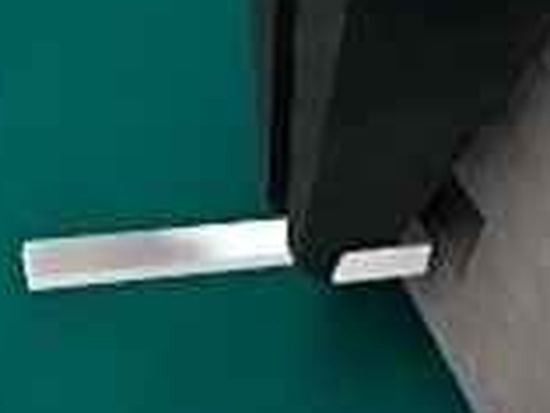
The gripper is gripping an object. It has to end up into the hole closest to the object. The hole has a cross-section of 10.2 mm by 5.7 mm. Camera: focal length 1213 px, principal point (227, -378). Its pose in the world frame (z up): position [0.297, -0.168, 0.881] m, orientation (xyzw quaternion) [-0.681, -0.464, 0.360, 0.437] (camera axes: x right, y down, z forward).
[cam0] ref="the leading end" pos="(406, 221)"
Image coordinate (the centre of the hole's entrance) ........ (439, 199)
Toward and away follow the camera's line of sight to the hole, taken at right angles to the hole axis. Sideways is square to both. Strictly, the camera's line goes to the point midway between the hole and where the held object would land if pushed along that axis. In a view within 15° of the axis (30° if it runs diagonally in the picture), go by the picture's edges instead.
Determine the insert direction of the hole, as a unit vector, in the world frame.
[0.00, 0.94, -0.35]

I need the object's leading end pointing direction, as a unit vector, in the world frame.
[0.00, 0.95, -0.30]

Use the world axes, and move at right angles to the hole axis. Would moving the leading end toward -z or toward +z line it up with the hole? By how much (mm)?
2 mm +z

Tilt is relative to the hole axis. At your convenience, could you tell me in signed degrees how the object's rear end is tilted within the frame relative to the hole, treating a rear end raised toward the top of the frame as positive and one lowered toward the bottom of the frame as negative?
-2°

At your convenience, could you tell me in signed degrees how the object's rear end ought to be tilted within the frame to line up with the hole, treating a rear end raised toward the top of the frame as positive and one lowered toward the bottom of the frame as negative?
+2°

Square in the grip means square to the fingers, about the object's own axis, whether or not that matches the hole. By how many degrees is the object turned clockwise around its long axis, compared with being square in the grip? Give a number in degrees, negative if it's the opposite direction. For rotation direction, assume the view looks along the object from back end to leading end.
0

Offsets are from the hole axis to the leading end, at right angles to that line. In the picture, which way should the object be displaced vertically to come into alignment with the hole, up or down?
Up

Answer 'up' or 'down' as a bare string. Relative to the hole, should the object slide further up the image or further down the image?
up

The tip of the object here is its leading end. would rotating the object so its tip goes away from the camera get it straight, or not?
yes

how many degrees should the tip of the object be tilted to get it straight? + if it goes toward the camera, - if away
-2°
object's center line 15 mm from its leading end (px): (215, 239)
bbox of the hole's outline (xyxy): [398, 119, 485, 286]
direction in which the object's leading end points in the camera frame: [0.93, 0.10, 0.36]
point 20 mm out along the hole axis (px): (186, 208)
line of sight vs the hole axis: 58 degrees
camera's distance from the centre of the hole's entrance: 10.0 cm
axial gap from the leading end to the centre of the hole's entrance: 2 mm
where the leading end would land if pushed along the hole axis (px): (431, 220)
